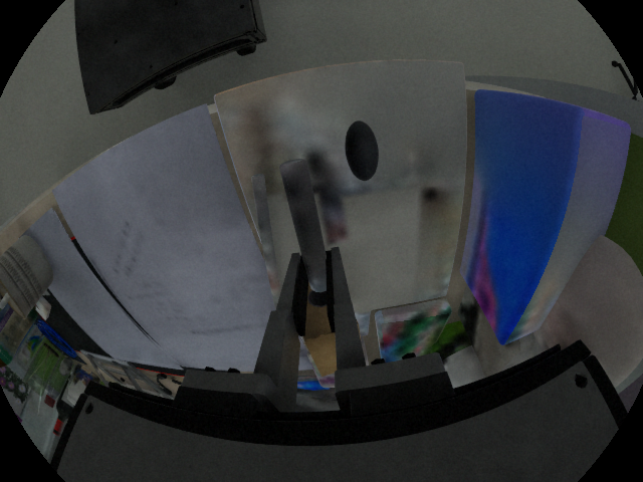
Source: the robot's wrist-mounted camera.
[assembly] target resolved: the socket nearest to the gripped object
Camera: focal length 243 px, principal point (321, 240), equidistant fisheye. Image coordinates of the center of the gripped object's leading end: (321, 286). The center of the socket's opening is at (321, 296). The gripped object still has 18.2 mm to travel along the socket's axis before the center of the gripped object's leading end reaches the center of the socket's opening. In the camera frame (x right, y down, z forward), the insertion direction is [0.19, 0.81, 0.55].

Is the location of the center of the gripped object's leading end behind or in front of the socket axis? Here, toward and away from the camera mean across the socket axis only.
In front
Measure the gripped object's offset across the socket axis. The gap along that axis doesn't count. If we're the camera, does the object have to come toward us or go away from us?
away from us
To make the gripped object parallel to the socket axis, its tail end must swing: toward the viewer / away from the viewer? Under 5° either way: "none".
none
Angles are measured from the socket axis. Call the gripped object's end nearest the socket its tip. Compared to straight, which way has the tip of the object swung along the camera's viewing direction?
Toward the camera
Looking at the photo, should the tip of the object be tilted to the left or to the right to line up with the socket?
To the right.
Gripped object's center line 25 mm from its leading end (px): (312, 247)
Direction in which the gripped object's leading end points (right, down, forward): [0.18, 0.85, 0.50]
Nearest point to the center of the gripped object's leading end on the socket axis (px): (315, 274)
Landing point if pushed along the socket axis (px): (327, 307)
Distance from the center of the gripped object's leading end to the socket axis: 10.4 mm
